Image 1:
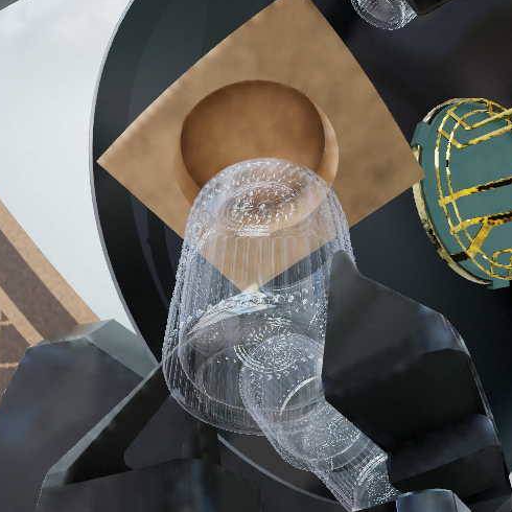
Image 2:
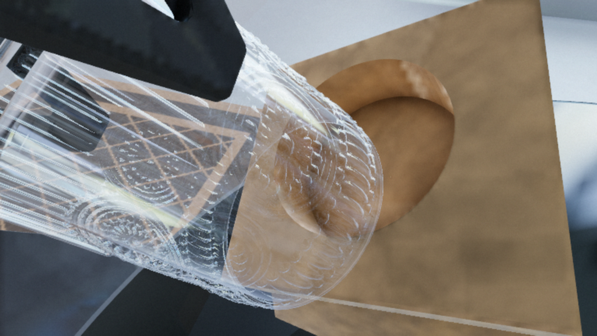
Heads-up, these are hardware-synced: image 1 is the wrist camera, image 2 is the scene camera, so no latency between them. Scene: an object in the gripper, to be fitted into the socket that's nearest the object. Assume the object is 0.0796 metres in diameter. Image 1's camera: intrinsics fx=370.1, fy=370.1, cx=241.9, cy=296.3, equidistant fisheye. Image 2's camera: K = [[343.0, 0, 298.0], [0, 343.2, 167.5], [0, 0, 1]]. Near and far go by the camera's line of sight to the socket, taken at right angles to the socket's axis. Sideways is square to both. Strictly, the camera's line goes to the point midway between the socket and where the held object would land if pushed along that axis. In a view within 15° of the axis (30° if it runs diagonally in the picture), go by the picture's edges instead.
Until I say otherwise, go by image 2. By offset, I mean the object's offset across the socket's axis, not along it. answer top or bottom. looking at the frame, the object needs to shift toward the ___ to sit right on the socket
top
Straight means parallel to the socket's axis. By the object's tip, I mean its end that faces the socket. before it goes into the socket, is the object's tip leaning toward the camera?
yes
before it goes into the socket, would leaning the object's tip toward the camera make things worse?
yes
